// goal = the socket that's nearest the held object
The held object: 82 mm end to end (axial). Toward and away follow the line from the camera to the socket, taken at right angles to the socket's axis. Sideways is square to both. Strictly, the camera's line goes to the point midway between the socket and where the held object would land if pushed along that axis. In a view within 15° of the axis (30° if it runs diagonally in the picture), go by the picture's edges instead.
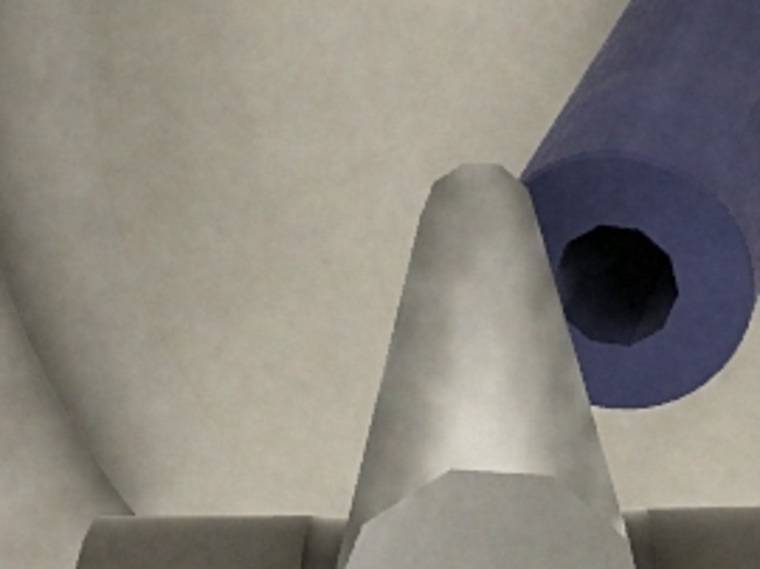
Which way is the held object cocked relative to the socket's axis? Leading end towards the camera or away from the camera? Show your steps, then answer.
If it were straight, the held object would be seen about 25° from end-on
It's seen about 5° from end-on
Its rear end leans 25 - 5 = 20° towards the camera, so its leading end points away from the camera
=> away
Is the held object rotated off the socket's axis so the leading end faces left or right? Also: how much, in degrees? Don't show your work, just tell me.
left, 4°
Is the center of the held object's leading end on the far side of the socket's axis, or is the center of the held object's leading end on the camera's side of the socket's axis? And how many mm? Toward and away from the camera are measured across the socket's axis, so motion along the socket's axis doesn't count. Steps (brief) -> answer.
Leading end at (477, 220), socket at (615, 286)
Gap along the axis ≈ 3.0 mm
Pushed straight in, it lands at (491, 199)
Its miss has a component of 15.3 px towards the camera
Scale that way ≈ 17.93 px/mm
Offset = 15.3 / 17.93 = 0.9 mm
=> camera's side, 0.9 mm
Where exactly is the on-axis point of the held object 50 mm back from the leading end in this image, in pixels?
(482, 367)
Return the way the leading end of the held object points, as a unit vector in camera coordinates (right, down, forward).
[-0.02, -0.16, 0.99]
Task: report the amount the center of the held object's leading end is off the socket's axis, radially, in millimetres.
7.7 mm
